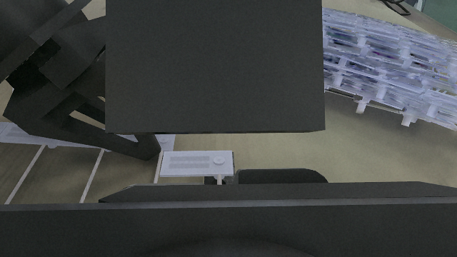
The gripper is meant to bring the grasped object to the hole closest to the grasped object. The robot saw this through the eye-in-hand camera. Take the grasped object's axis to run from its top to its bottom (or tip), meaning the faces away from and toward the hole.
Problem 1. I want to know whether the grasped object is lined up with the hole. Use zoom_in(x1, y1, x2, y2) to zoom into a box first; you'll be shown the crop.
zoom_in(170, 130, 270, 230)
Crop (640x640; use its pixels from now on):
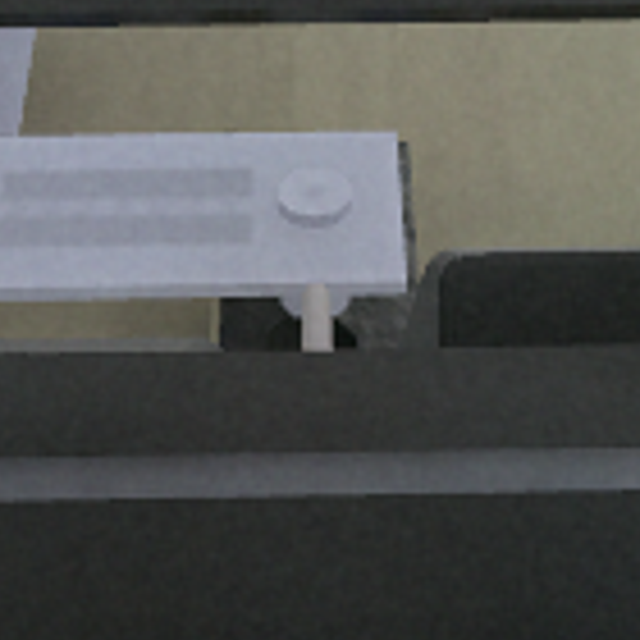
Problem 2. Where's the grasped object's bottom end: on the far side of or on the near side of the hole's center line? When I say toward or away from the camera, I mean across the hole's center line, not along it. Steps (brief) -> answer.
Bottom at (315, 296), hole at (312, 345)
Gap along the axis ≈ 3.1 mm
Pushed straight in, it lands at (312, 323)
Its miss has a component of 21.4 px to the far side
Scale that way ≈ 7.72 px/mm
Offset = 21.4 / 7.72 = 2.8 mm
Final answer: far side
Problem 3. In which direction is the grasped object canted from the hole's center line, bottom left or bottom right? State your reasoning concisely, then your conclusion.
Bottom at (315, 296)
10 mm back along its center line: (314, 208)
If it were straight, that would be at (325, 208)
The difference has a component of 10.4 px left
At about 11.7 px/mm, that's 10.4 / 11.7 = 0.9 mm
Its top leans asin(0.9 / 10) = 5° that way, so its bottom points right
Final answer: right
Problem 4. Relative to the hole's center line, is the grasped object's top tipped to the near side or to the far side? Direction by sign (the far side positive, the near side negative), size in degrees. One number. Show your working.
If it were straight, the grasped object would be seen about 49° from end-on
It's seen about 48° from end-on
Its top leans 49 - 48 = 1° to the near side, so its bottom points to the far side
Final answer: -1
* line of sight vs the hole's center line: 47°
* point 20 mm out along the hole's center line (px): (332, 165)
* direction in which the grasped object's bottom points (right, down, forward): [-0.01, 0.83, 0.56]
